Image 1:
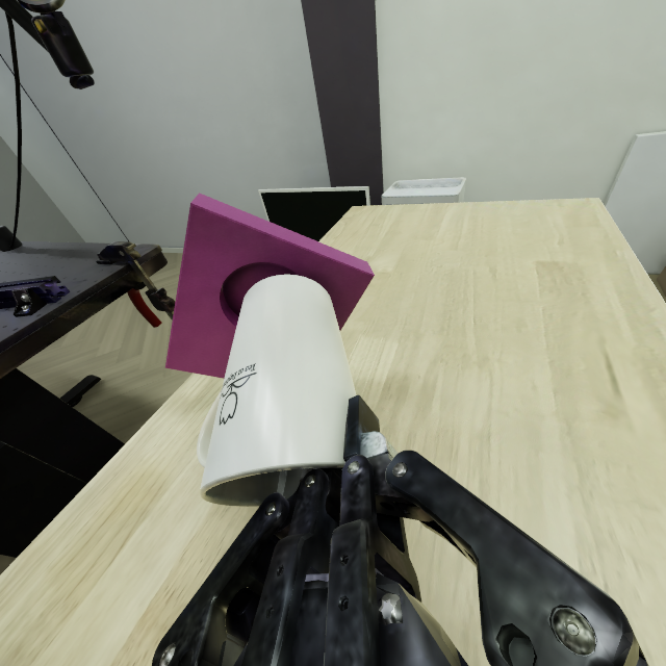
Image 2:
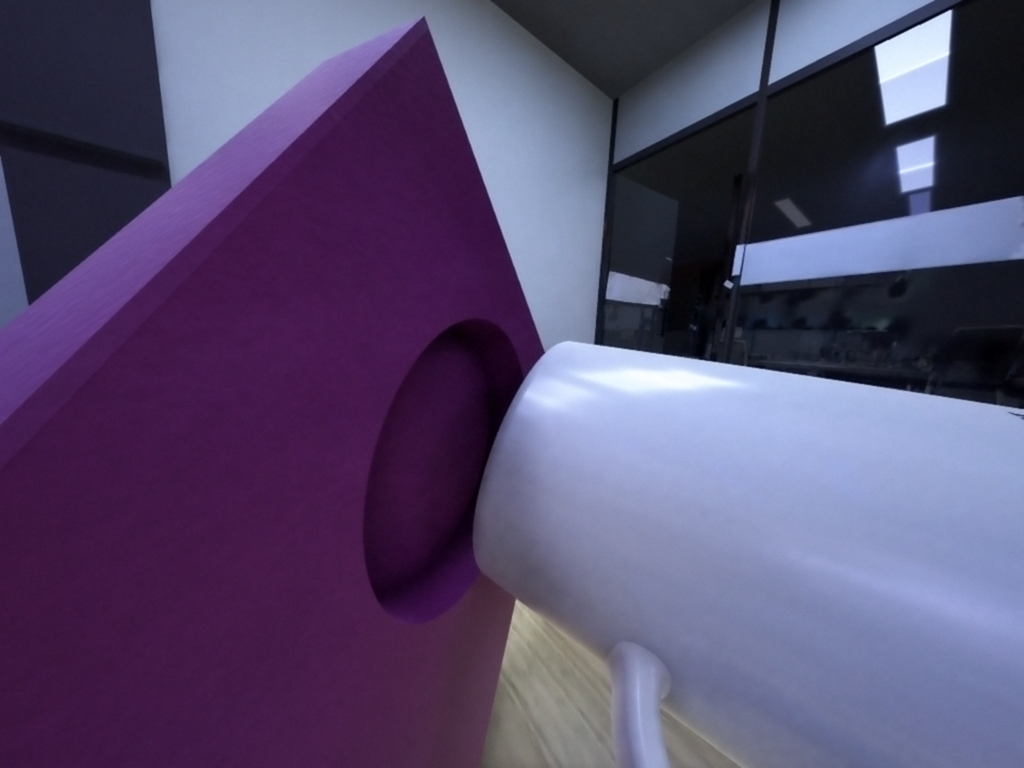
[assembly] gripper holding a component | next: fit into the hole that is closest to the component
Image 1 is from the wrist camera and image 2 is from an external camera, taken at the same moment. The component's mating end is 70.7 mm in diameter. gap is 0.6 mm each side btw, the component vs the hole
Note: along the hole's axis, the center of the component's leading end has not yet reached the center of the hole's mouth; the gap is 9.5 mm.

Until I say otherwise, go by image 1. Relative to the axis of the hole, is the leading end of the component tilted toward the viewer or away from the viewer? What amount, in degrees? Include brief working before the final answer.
If it were straight, the component would be seen about 35° from end-on
It's seen about 46° from end-on
Its rear end leans 46 - 35 = 11° away from the viewer, so its leading end points toward the viewer
Final answer: toward, 11°
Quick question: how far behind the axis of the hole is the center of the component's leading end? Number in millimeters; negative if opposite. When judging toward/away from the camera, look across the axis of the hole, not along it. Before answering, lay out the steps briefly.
Image 1: leading end at x=289, y=306, hole at x=266, y=303
Image 2: leading end at x=533, y=449, hole at x=478, y=458
Let g be the gap along the axis, d the offset away from image 1's camera, and s the offset to the right in image 1
s ≈ 17.4 mm
In image 1 it looks 1.1 mm out along the axis: 0.56 g + 0.83 d - 0.06 s = 1.1
In image 2 it looks 16.0 mm out along the axis: 0.9 g + 0.05 d + 0.44 s = 16.0
Solving: g = 9.5 mm, d = -3.8 mm
Final answer: -3.8
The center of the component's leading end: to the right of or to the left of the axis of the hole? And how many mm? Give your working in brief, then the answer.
Leading end at x=289, y=306, hole at x=266, y=303
Gap along the axis ≈ 9.5 mm
Pushed straight in, it lands at x=288, y=300
Its miss has a component of 21.9 px to the right
Scale that way ≈ 1.26 px/mm
Offset = 21.9 / 1.26 = 17.4 mm
Final answer: right, 17.4 mm
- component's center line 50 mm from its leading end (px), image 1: x=289, y=360
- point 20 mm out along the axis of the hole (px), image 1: x=265, y=318
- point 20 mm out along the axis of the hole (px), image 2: x=552, y=473
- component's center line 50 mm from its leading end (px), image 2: x=723, y=526
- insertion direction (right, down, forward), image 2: [-0.92, -0.09, 0.38]
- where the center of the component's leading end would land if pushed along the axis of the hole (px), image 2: x=505, y=444
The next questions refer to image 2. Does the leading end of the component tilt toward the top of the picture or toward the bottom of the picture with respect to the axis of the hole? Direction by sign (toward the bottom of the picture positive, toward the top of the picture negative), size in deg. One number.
-11
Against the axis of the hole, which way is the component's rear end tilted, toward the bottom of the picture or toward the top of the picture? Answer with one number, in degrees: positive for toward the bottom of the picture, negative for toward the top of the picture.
11
